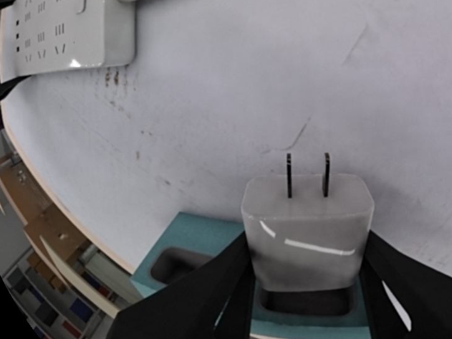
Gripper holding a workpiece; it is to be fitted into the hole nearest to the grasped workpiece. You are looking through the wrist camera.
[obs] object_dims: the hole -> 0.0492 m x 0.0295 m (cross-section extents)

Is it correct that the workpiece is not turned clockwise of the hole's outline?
Yes

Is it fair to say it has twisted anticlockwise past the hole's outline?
Yes

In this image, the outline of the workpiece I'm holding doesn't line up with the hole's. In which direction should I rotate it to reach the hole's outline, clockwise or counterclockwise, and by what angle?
Clockwise, 9°.

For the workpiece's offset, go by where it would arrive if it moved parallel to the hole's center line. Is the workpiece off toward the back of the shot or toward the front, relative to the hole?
Toward the back

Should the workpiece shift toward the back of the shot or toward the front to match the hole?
Toward the front

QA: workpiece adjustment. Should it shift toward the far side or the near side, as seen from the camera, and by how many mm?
Near side, 3 mm

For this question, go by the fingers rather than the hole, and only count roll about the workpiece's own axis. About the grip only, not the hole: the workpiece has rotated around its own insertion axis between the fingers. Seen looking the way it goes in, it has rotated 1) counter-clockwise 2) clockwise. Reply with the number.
1

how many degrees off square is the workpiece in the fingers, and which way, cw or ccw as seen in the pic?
2° ccw
